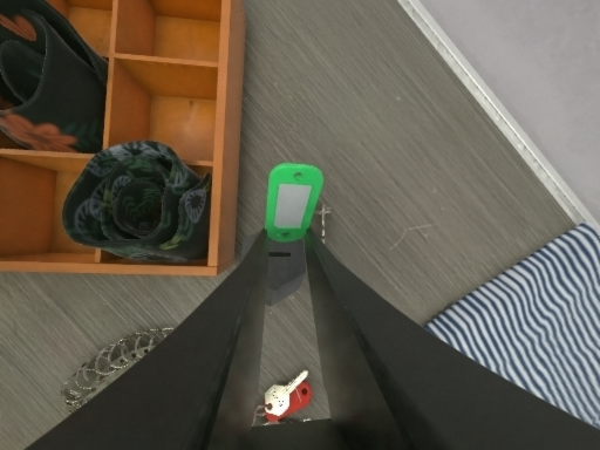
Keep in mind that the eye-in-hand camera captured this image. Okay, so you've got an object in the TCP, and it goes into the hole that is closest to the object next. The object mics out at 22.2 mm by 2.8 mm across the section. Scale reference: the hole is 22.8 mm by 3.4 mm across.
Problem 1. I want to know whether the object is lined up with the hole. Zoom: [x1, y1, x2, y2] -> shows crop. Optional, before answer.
[180, 130, 360, 310]
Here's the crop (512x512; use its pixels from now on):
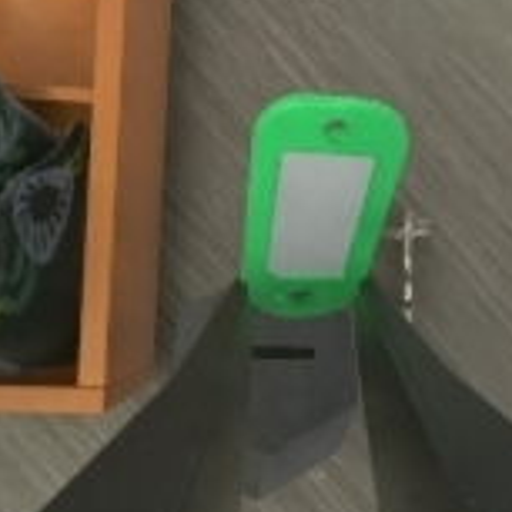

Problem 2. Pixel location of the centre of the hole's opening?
[266, 352]

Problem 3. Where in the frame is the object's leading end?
[296, 313]

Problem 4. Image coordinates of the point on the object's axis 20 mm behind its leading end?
[310, 246]

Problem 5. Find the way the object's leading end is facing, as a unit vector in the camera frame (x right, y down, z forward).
[-0.17, 0.63, 0.76]

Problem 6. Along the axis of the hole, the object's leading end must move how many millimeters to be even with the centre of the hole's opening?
26.4 mm

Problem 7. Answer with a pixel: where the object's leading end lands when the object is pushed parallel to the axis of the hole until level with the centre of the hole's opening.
[284, 375]

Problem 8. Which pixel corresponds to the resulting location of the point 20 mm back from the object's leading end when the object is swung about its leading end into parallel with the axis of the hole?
[308, 248]

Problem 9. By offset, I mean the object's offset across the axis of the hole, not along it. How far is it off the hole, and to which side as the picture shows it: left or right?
5.1 mm to the right

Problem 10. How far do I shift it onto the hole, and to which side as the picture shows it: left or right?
5.1 mm to the left

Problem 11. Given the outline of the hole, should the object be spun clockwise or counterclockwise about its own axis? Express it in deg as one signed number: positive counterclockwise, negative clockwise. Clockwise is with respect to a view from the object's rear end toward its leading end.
-1.8

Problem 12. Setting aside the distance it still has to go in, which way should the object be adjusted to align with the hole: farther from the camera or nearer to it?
Farther

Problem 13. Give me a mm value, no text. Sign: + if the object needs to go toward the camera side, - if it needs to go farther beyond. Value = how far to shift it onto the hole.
-5.3
